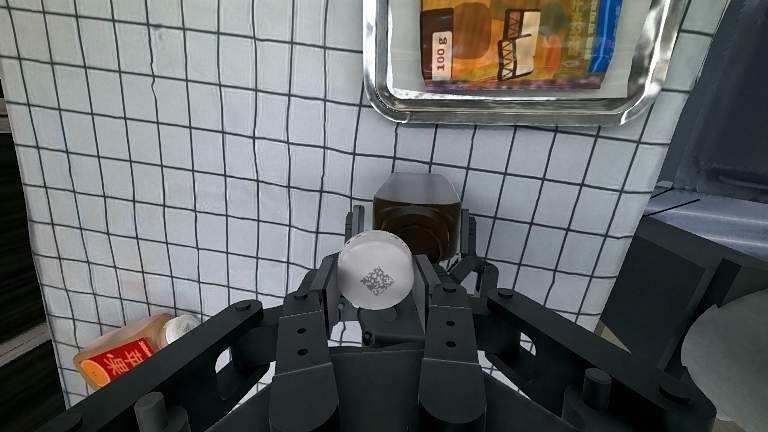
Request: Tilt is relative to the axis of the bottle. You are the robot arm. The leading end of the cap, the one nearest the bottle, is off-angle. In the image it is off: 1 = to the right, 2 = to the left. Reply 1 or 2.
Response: 2

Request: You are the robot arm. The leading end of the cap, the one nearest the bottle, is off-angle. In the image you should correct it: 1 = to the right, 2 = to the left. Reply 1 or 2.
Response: 1

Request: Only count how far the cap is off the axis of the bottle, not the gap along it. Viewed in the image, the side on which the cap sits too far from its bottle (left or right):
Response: Left

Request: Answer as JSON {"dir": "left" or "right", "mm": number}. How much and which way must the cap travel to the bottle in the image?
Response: {"dir": "right", "mm": 20}

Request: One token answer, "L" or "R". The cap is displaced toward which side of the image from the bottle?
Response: L
